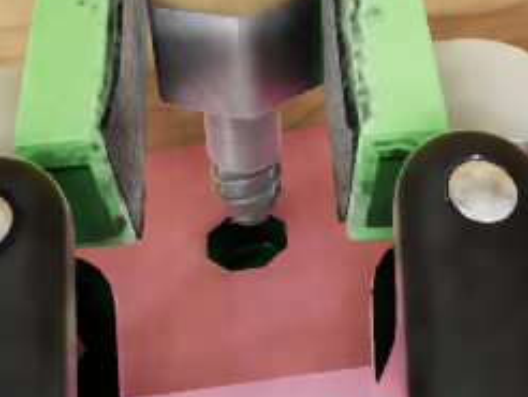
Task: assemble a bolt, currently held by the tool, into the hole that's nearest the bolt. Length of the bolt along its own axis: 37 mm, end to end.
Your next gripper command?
Tilt the bolt's back end 6° left, pivoting on its leading end. Move the bolt 1 mm left and 1 mm to the near side. Then guide it straight in.
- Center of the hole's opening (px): [245, 235]
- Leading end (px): [249, 214]
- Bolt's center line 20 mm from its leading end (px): [240, 93]
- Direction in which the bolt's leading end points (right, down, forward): [0.06, 0.87, 0.48]
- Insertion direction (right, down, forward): [0.17, 0.87, 0.47]
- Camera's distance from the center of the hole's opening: 11.1 cm
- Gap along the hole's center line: 2 mm
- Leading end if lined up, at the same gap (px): [242, 222]
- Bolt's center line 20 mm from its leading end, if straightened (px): [223, 94]
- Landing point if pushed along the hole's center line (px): [252, 227]
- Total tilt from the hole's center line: 6°
